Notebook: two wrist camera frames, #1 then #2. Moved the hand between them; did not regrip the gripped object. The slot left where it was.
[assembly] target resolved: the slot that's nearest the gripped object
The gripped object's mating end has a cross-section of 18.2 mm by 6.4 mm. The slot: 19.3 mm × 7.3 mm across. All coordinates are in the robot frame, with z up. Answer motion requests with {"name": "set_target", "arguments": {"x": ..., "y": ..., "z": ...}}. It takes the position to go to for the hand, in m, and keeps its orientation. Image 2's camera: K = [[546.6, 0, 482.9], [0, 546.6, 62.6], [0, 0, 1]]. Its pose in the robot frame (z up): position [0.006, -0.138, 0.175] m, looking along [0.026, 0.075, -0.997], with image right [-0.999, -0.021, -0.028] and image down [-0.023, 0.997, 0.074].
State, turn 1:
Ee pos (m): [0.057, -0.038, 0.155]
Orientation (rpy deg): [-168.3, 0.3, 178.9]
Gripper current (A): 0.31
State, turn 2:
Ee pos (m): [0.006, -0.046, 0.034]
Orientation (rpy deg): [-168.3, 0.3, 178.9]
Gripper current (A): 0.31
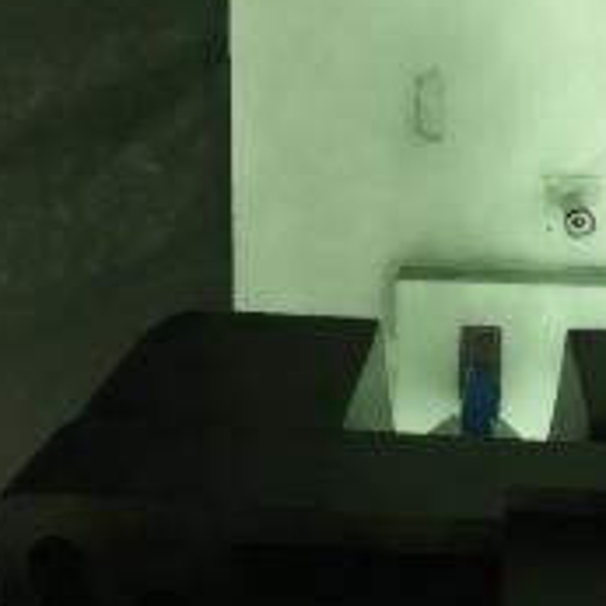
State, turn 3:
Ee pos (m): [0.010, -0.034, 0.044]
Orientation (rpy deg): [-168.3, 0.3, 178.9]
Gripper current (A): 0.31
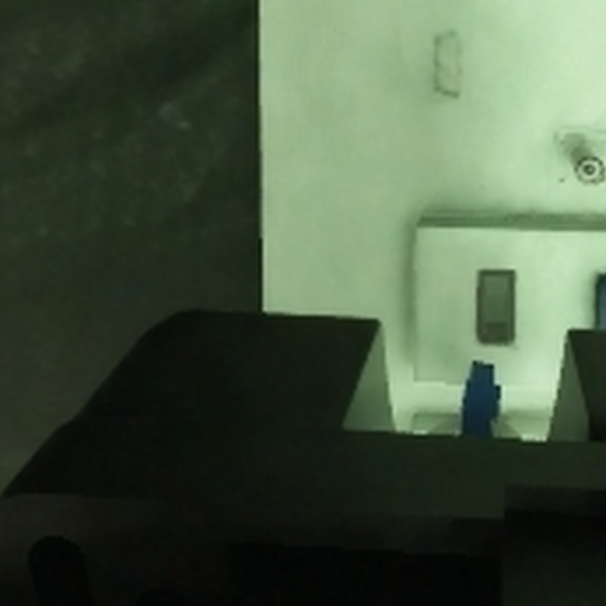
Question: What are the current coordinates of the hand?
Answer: [0.010, -0.034, 0.044]
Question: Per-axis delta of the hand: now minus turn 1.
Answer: [-0.047, 0.004, -0.111]
